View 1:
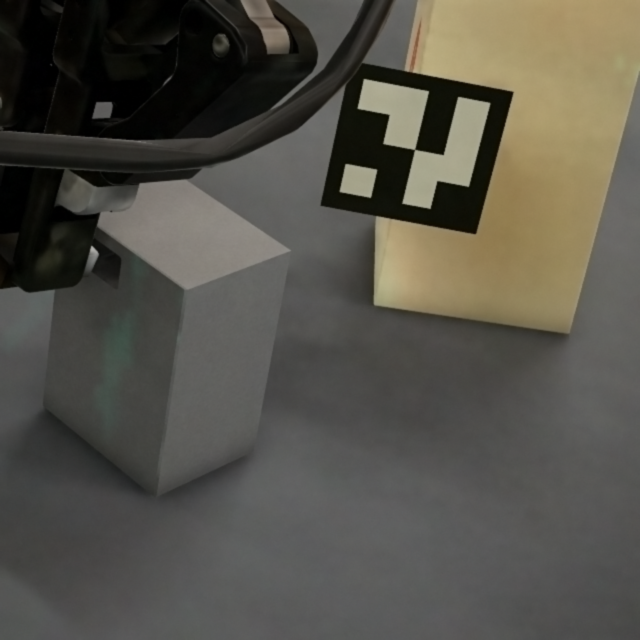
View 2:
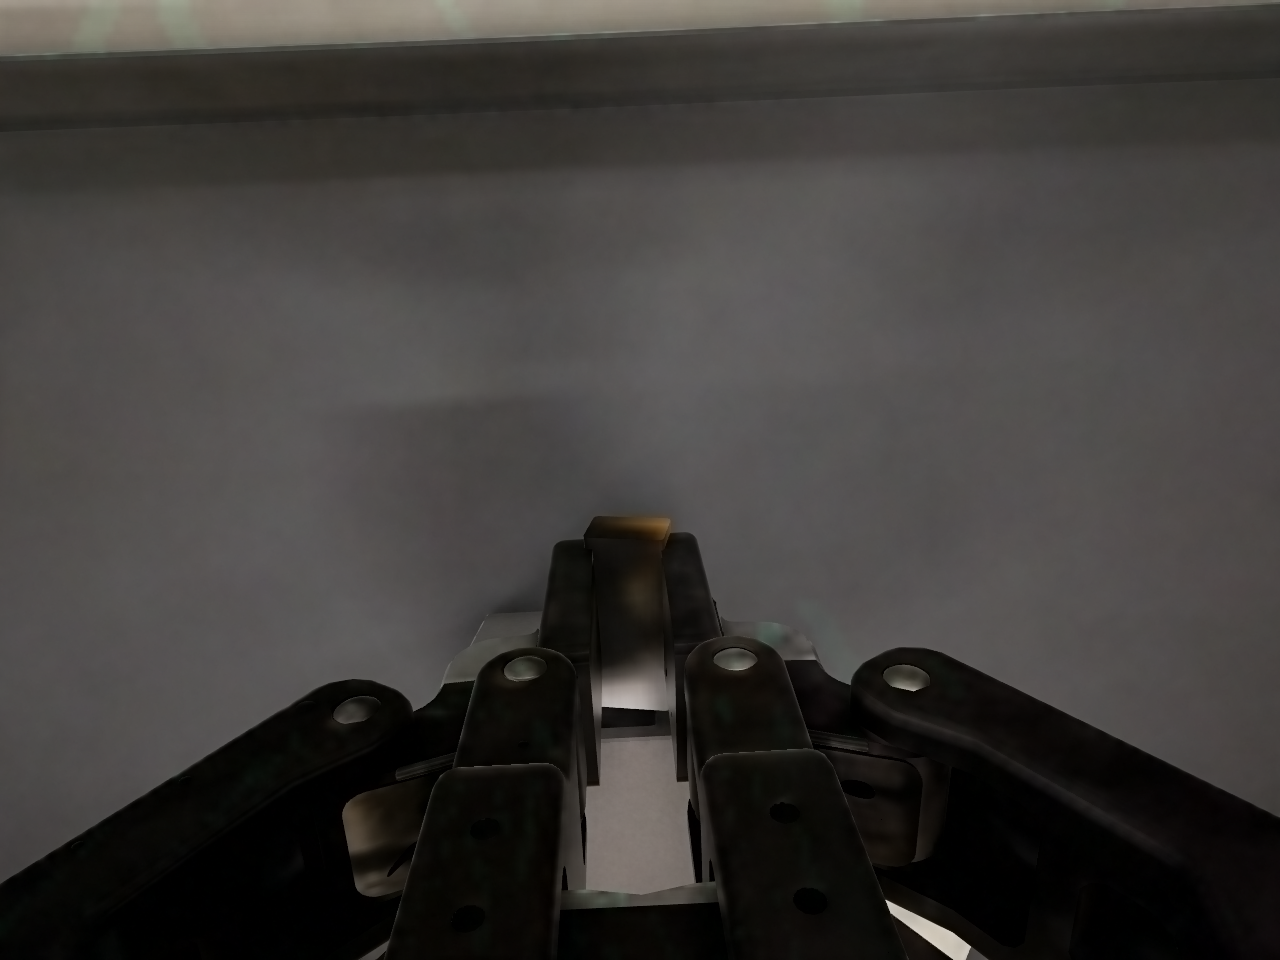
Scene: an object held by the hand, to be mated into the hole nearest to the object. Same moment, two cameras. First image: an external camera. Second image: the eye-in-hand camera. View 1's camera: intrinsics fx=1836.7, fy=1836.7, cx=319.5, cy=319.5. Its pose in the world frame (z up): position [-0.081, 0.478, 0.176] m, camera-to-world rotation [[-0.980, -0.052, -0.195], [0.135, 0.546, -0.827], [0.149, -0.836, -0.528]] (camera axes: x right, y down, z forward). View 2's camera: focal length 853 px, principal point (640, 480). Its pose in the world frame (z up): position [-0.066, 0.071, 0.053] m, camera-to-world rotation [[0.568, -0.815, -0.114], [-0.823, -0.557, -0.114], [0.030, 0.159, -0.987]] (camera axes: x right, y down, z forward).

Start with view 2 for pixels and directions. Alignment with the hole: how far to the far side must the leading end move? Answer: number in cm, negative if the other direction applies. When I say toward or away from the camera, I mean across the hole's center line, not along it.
+0.27

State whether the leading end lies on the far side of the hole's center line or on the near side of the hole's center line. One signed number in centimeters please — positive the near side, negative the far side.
+0.27
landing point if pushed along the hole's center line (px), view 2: (637, 719)

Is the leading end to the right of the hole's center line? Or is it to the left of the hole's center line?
right

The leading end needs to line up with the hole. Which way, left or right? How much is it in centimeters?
0.41 cm left
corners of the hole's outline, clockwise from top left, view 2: (573, 703), (655, 699), (657, 725), (569, 729)

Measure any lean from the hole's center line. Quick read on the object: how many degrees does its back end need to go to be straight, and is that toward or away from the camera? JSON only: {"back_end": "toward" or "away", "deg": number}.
{"back_end": "away", "deg": 11}

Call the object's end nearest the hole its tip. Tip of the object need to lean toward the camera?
Yes
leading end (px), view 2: (636, 694)
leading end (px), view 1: (80, 251)
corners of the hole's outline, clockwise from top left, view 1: (86, 232), (121, 257), (117, 291), (83, 265)
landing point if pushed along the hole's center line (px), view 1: (93, 246)
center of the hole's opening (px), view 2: (613, 714)
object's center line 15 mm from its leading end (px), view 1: (39, 256)
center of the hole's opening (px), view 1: (102, 261)
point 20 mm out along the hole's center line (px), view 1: (45, 281)

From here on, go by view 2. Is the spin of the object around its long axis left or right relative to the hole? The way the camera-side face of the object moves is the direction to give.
left
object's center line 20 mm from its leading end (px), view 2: (631, 592)
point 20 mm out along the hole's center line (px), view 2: (607, 606)

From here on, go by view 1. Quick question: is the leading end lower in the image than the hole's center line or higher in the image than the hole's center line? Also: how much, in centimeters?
0.47 cm higher

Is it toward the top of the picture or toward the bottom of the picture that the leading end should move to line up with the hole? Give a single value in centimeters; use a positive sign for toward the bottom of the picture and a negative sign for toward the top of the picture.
+0.47

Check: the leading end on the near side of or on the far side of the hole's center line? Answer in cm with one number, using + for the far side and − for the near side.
+0.16

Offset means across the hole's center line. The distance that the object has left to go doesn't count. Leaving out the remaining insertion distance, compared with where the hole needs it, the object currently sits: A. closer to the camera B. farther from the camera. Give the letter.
B

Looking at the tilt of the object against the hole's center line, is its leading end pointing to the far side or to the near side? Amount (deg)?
7 degrees to the far side

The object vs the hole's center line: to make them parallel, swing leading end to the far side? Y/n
no
